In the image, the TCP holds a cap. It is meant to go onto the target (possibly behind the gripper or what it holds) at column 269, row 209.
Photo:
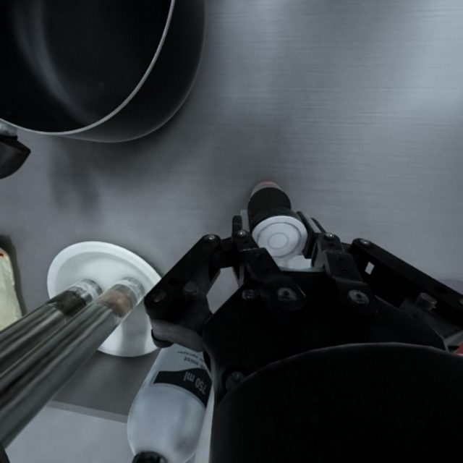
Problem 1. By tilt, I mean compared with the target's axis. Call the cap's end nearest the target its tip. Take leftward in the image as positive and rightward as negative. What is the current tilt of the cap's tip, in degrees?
7°

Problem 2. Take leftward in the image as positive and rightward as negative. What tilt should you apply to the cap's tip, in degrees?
-7°

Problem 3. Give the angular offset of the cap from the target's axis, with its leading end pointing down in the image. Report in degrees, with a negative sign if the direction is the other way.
-17

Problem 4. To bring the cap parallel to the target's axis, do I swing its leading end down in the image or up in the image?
down

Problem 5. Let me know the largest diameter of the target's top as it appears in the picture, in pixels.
44

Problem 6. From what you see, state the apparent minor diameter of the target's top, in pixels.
42

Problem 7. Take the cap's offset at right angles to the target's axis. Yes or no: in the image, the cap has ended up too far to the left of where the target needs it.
No

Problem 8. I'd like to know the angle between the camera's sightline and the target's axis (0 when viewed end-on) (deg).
11

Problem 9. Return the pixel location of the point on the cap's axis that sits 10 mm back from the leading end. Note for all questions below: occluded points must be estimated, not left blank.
(277, 238)

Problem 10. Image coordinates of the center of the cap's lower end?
(275, 231)

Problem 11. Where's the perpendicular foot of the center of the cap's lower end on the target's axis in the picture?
(271, 219)

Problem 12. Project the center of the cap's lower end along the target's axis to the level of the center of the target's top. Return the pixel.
(272, 218)

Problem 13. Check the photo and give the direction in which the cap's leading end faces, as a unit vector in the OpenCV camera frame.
[0.01, -0.57, 0.82]

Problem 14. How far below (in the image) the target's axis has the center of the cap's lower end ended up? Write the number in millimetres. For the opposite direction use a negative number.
8.5

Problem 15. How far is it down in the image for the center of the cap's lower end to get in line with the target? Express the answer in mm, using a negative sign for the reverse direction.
-8.5

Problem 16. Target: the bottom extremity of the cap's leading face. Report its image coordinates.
(272, 251)

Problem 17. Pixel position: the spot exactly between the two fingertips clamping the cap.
(270, 220)

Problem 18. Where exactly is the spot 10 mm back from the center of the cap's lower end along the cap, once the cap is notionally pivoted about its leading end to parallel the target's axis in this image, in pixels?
(276, 235)

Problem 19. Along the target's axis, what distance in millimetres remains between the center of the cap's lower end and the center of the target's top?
Can't tell exactly when looking along the axis: about 26 to 46 mm. A look from the side would settle it.
